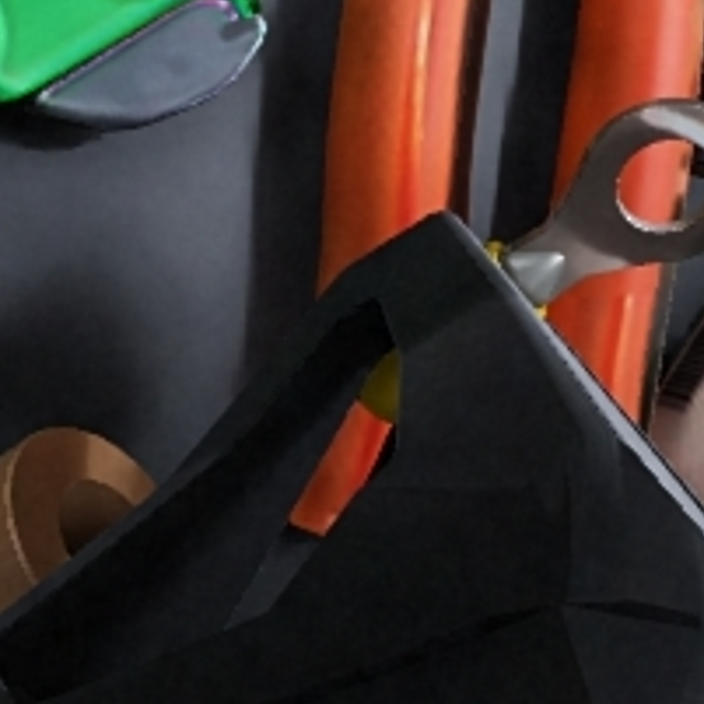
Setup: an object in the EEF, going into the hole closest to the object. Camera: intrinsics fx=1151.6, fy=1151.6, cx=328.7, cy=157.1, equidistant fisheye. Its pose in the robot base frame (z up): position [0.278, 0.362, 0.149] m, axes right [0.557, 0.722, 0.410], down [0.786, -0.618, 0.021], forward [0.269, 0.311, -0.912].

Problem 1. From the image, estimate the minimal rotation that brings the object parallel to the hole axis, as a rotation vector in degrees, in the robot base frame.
[-5, 0, -1]
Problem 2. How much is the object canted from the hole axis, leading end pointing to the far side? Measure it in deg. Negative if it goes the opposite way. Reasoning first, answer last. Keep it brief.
If it were straight, the object would be seen about 69° from end-on
It's seen about 64° from end-on
Its tail end leans 69 - 64 = 5° to the near side, so its leading end points to the far side
Answer: 5
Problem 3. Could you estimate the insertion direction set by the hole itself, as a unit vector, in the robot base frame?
[0.09, -0.82, -0.56]
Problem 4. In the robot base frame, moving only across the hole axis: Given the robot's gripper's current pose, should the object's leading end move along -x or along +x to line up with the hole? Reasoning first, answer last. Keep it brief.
Move toward the bottom of the picture ≈ 0.9 mm, along [0.90, -0.18, 0.40]
Move to the far side ≈ -9.9 mm, along [0.43, 0.54, -0.72]
x: 0.9 × 0.9 + -9.9 × 0.43 = -3.4 mm
Answer: -x
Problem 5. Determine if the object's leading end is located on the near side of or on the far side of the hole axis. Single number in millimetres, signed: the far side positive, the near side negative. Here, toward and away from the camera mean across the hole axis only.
9.9
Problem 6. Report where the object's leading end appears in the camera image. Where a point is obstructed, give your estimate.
(370, 373)
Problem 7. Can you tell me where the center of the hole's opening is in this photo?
(112, 543)
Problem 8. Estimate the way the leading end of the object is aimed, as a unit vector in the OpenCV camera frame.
[-0.75, 0.55, 0.37]
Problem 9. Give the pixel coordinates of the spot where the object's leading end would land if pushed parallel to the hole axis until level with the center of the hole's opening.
(151, 510)
